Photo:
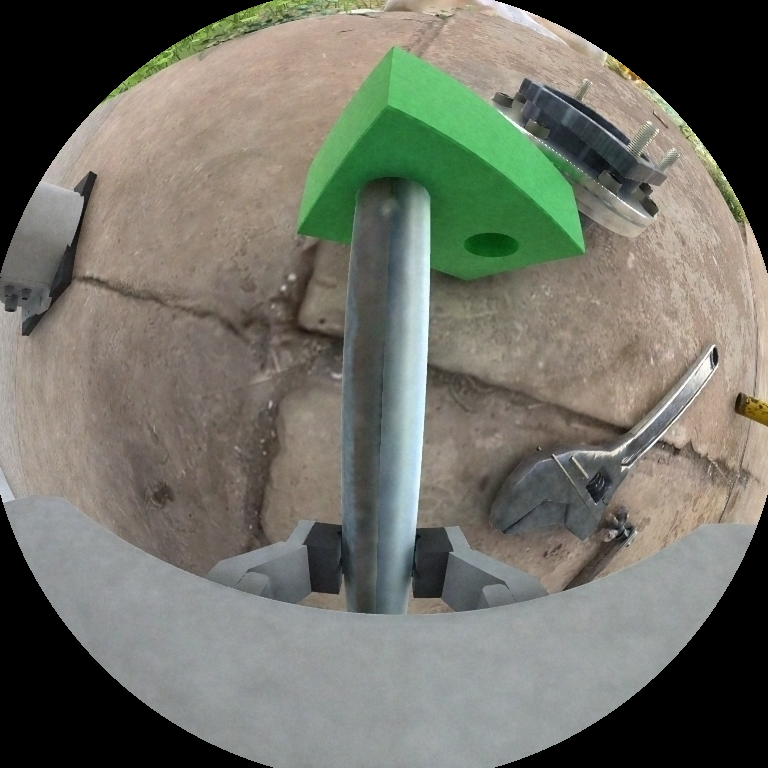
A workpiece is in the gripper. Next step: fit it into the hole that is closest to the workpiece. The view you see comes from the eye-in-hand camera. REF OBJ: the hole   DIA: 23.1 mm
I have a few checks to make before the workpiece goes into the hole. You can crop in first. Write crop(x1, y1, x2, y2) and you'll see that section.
crop(210, 70, 620, 480)
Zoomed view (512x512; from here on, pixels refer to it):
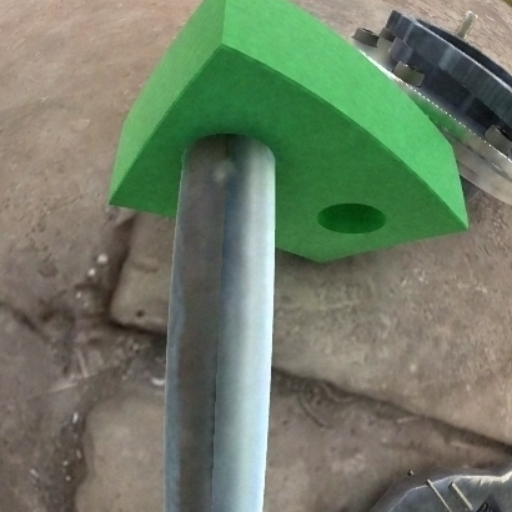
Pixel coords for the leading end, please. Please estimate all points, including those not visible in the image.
[229, 158]
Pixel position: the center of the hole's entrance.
[228, 162]
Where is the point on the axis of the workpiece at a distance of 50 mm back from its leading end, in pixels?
[221, 366]
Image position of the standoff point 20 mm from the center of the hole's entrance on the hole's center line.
[224, 233]
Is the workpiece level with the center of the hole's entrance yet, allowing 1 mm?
Yes
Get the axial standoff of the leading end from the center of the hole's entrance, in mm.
0.7 mm
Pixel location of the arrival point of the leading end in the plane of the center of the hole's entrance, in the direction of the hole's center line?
[229, 156]
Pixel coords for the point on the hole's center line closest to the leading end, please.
[228, 164]
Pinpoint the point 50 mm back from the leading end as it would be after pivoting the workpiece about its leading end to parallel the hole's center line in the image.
[217, 366]
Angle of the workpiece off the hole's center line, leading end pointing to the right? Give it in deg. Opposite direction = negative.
-1
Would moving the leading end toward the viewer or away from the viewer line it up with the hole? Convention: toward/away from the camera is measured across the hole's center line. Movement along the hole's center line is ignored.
Away
